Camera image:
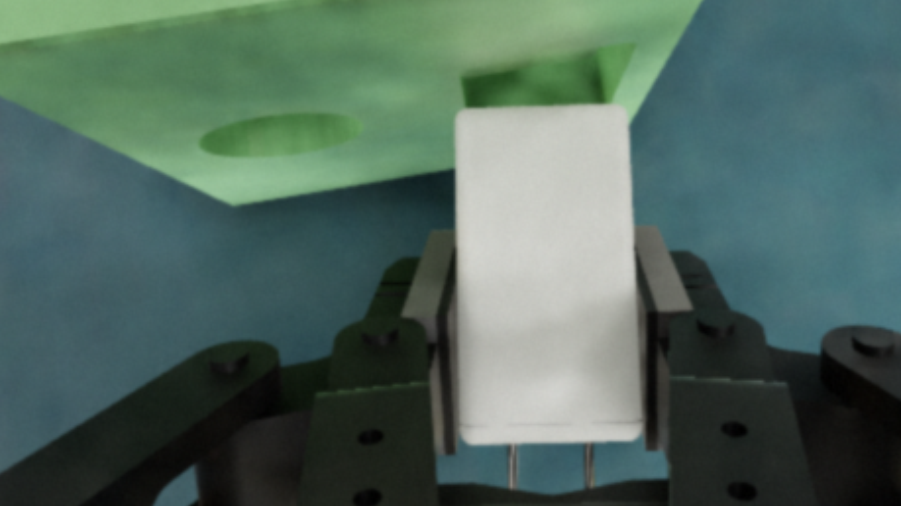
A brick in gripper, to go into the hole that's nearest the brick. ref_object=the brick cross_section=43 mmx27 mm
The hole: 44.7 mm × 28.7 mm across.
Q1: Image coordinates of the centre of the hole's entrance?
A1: (543, 94)

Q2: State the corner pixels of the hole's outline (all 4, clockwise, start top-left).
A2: (458, 70), (638, 40), (606, 112), (470, 135)

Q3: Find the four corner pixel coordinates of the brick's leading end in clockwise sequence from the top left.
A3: (453, 106), (628, 101), (606, 139), (474, 143)

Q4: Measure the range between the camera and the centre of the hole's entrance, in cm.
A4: 15.6 cm

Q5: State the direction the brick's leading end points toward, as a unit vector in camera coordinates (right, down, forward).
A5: [-0.03, -0.99, 0.15]

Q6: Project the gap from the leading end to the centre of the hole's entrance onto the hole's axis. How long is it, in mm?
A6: 6.0 mm

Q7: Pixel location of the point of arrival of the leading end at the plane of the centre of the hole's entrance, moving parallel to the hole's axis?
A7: (534, 93)

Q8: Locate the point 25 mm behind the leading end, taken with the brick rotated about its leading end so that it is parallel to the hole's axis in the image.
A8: (566, 264)

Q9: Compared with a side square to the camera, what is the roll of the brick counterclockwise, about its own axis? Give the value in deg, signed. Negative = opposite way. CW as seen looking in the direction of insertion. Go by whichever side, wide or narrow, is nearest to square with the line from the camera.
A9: 0

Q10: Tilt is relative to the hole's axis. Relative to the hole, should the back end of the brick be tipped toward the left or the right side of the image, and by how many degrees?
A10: Toward the right side, 9 degrees

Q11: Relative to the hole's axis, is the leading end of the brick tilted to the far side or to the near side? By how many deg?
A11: 4 degrees to the near side

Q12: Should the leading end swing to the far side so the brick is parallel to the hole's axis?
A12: Yes

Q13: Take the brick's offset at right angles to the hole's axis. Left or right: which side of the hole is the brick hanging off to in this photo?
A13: left

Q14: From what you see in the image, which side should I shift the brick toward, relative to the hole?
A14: The right
